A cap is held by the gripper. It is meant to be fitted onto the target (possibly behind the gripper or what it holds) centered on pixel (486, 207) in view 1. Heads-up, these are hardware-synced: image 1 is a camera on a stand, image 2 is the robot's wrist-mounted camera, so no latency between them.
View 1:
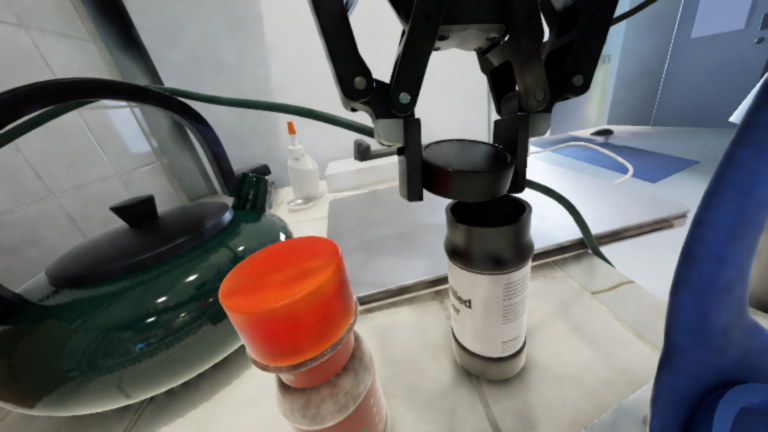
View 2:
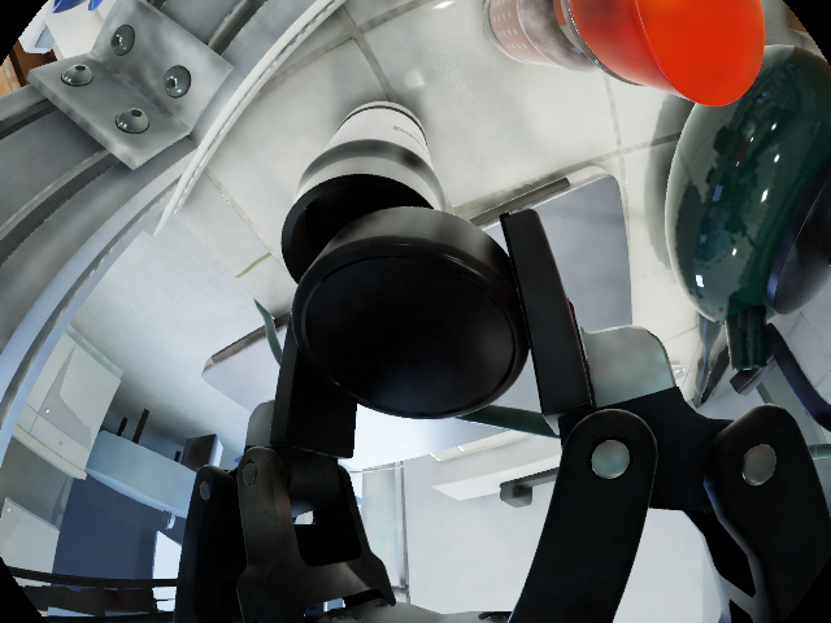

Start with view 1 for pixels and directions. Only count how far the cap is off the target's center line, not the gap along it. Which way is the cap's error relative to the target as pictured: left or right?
Left
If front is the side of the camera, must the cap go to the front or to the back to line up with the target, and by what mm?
To the front, 5.2 mm.
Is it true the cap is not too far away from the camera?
No
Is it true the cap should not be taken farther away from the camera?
Yes
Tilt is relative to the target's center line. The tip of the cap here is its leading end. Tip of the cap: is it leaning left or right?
Left.
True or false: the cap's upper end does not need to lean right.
true
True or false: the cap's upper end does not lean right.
false
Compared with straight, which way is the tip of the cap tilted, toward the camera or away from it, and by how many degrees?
Away from the camera, 6°
